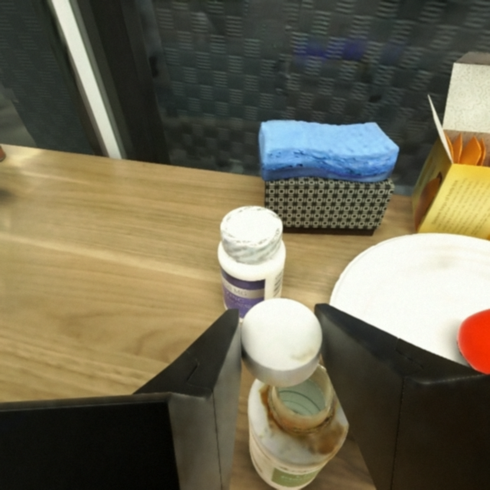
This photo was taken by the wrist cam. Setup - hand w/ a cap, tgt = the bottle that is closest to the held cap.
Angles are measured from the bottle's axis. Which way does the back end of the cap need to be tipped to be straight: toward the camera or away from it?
The back end needs to be tipped toward the camera.
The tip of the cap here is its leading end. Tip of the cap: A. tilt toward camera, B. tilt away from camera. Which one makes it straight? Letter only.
B
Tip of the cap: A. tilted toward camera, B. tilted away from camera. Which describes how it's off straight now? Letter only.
A
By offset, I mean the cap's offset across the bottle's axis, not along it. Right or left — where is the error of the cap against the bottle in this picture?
Left
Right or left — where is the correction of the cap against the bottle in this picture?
Right
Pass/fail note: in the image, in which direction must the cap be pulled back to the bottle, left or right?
Right
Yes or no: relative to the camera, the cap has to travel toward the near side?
Yes
